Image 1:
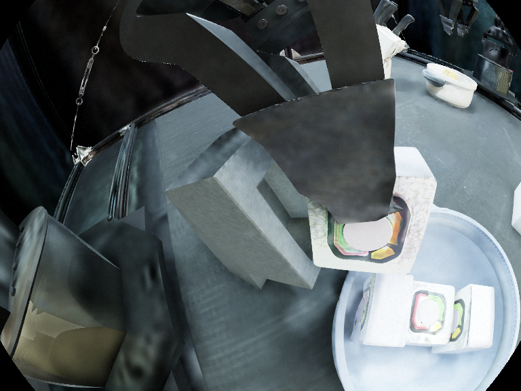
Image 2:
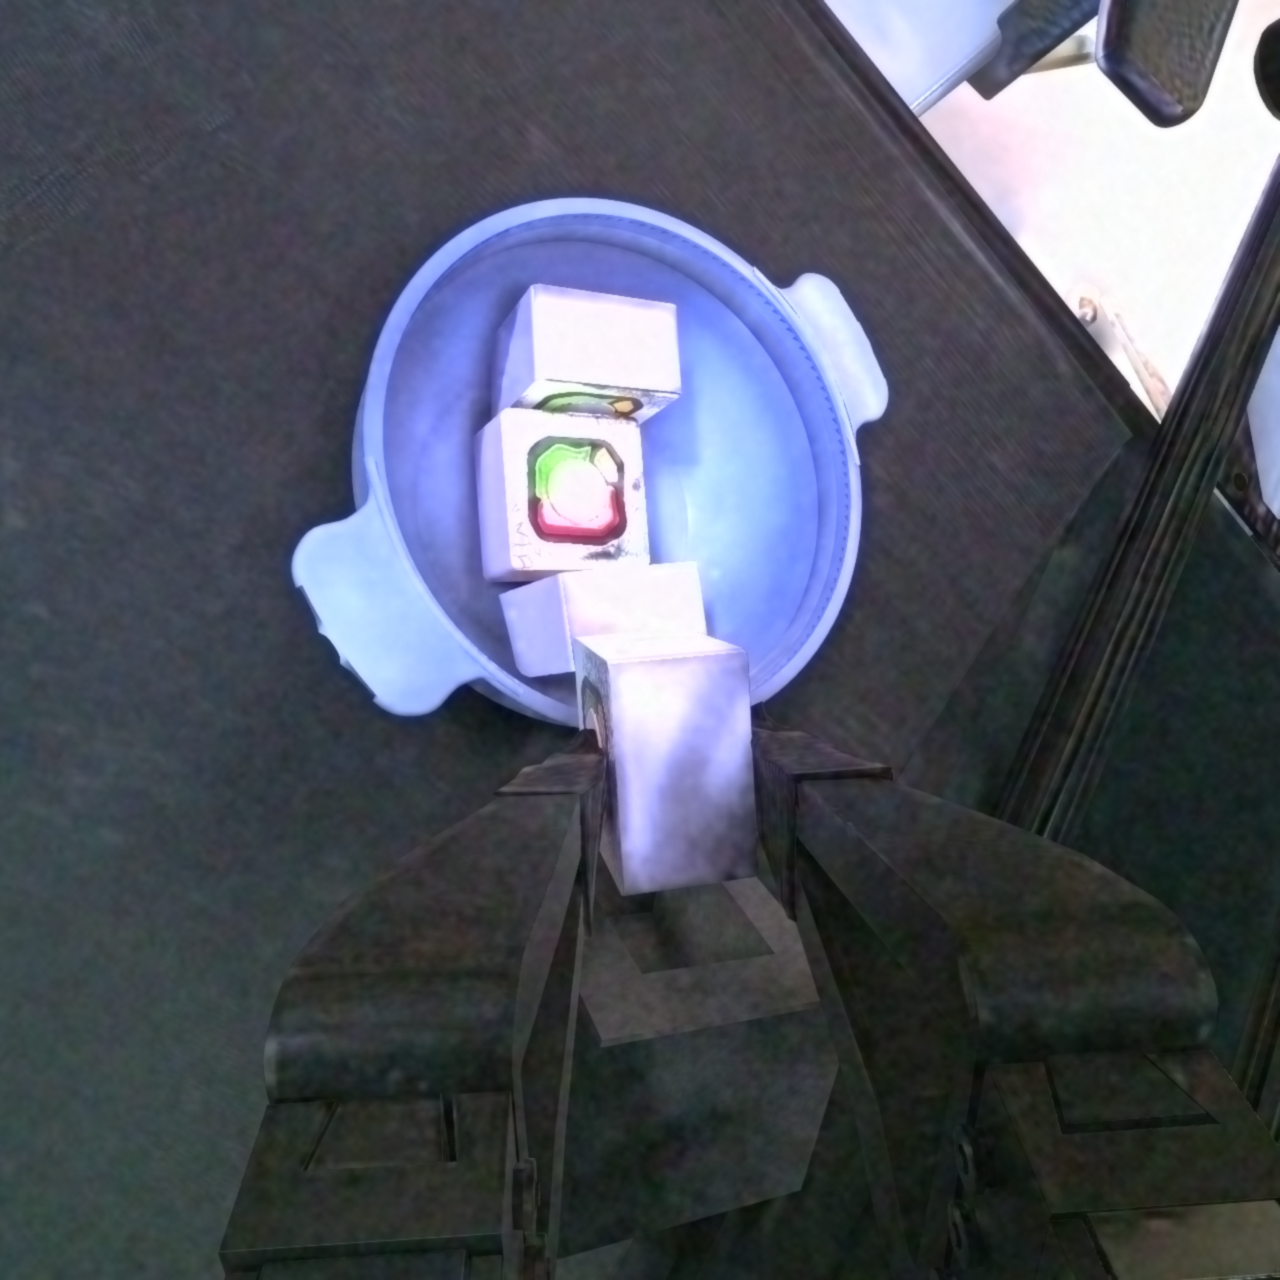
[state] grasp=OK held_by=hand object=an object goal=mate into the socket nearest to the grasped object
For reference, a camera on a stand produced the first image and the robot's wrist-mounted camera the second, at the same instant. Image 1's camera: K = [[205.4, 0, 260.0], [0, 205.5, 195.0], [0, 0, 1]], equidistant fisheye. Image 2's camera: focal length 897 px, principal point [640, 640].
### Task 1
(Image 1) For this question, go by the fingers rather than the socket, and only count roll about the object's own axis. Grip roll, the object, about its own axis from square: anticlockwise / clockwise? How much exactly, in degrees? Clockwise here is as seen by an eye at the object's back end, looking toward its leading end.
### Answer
10.3° anticlockwise
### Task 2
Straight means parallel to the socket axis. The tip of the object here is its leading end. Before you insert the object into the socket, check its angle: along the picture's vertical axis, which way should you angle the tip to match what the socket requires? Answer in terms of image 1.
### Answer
Down
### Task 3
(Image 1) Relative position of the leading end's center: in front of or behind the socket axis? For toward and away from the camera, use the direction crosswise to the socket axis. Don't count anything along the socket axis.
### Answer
behind
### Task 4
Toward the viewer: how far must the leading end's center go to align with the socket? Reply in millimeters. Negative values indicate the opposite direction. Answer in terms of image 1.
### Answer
+1
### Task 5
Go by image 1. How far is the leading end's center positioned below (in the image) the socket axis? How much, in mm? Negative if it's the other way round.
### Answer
+1
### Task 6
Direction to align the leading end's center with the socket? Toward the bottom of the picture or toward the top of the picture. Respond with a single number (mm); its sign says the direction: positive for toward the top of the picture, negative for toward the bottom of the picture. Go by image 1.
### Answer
+1
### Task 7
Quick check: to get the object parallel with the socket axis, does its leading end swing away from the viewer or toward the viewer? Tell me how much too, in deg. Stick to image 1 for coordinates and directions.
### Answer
16.9° away
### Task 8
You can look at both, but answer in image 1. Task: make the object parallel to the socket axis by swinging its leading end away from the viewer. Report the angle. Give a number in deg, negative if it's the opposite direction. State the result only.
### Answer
+16.9
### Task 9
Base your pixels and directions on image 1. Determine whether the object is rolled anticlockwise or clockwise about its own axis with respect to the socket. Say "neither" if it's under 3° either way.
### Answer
clockwise
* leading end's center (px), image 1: [317, 208]
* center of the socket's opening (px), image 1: [301, 205]
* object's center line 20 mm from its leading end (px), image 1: [372, 211]
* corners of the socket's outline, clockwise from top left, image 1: [287, 142], [329, 216], [311, 262], [255, 188]
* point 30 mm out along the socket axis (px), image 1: [380, 200]
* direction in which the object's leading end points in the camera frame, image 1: [-0.88, -0.03, 0.48]
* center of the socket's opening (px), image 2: [658, 886]
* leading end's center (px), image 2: [663, 849]
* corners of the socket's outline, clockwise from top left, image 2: [556, 828], [672, 820], [777, 953], [639, 974]
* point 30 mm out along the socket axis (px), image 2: [690, 734]
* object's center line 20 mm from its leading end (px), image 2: [656, 738]
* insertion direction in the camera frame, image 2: [-0.17, 0.93, 0.32]
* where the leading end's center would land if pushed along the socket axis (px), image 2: [657, 880]
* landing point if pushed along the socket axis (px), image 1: [302, 209]
